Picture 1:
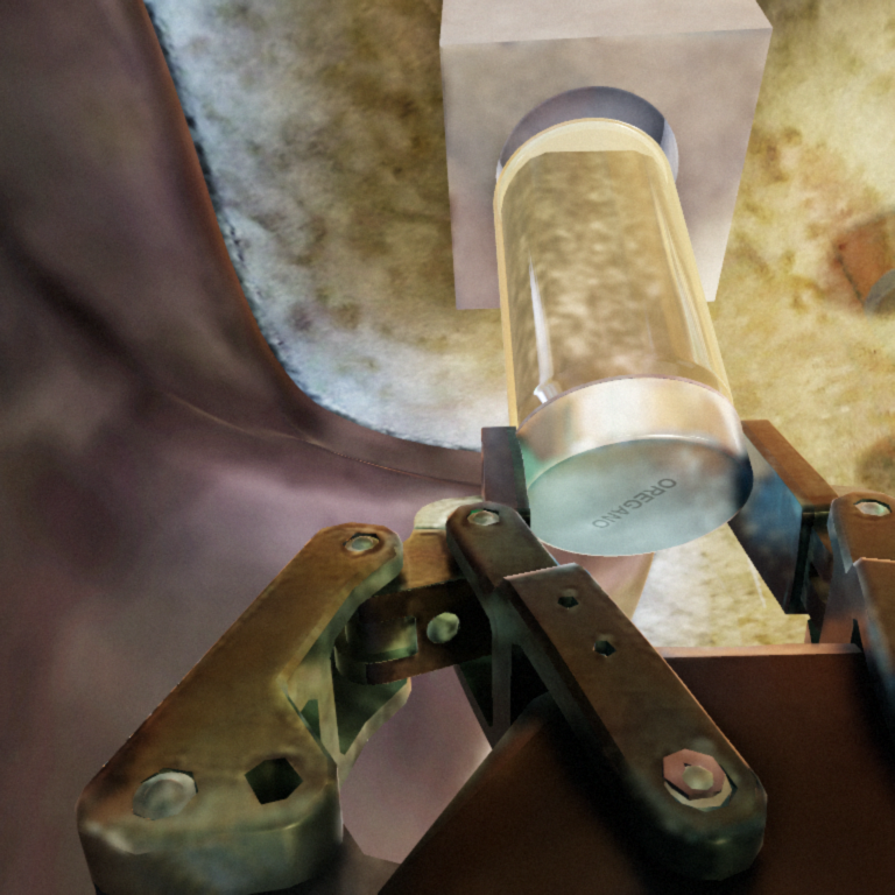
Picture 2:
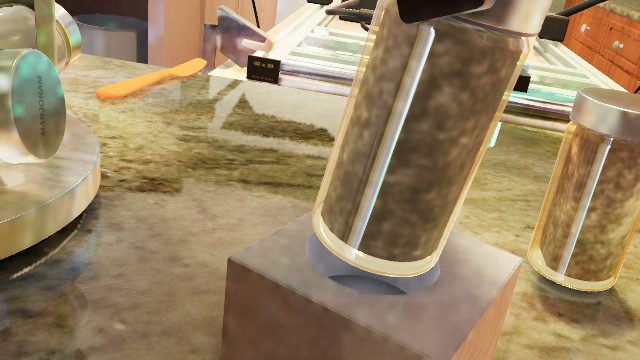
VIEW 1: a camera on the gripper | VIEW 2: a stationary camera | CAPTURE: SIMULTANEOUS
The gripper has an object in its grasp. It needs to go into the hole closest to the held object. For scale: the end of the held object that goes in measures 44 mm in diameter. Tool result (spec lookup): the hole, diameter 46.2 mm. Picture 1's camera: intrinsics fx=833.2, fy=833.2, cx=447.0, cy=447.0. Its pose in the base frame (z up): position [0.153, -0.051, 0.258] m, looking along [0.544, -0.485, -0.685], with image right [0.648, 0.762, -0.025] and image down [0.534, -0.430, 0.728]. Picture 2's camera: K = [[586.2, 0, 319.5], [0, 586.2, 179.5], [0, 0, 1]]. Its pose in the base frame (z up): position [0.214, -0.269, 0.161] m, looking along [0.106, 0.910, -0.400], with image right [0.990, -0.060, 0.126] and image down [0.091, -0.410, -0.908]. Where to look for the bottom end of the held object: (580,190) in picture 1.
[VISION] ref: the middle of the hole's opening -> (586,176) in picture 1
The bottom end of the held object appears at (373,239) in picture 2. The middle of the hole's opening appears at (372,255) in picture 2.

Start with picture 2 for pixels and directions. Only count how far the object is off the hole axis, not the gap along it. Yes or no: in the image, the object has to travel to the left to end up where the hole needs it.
No
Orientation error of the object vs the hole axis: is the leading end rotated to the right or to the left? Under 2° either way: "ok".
left
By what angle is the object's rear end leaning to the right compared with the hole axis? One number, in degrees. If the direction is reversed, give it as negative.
9
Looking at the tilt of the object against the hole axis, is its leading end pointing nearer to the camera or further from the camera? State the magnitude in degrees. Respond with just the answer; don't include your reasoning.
further, 2°
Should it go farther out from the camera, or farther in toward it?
Farther out from the camera, 1.9 mm.
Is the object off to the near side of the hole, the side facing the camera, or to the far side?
near
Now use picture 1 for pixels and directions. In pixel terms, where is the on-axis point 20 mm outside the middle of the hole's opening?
(593,218)
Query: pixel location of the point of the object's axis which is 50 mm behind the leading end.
(605,339)
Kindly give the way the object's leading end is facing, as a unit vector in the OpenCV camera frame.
[-0.02, -0.82, 0.57]
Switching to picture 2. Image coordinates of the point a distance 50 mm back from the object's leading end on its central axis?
(424,102)
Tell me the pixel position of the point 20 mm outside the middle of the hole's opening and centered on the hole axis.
(382,202)
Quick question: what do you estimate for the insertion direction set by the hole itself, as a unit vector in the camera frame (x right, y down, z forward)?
[-0.13, 0.91, 0.40]
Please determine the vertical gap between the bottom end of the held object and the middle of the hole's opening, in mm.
7.0 mm
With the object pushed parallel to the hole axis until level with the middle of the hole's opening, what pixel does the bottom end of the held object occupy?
(369,257)
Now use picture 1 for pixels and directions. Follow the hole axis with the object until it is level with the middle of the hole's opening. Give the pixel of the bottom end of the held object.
(578,176)
